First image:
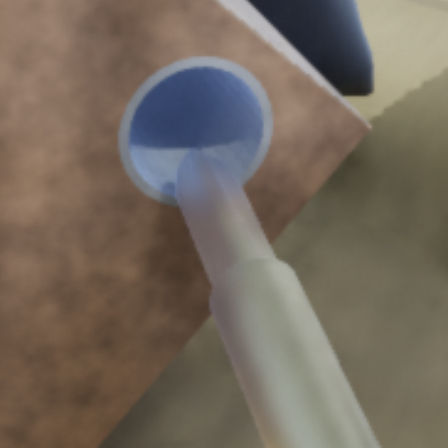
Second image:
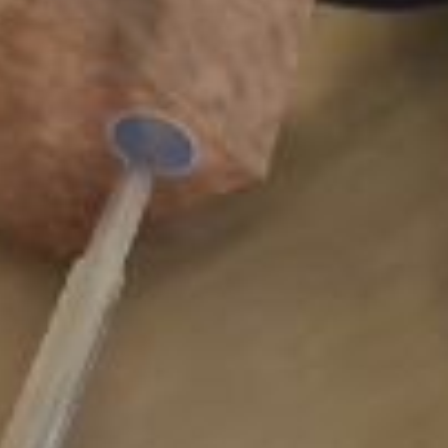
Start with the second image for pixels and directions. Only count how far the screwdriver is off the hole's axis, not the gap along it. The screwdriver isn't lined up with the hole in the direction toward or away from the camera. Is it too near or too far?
Too far
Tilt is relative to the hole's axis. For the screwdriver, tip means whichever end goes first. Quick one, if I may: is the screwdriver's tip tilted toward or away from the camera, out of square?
Toward
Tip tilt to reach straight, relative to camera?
8.9° away from the camera.
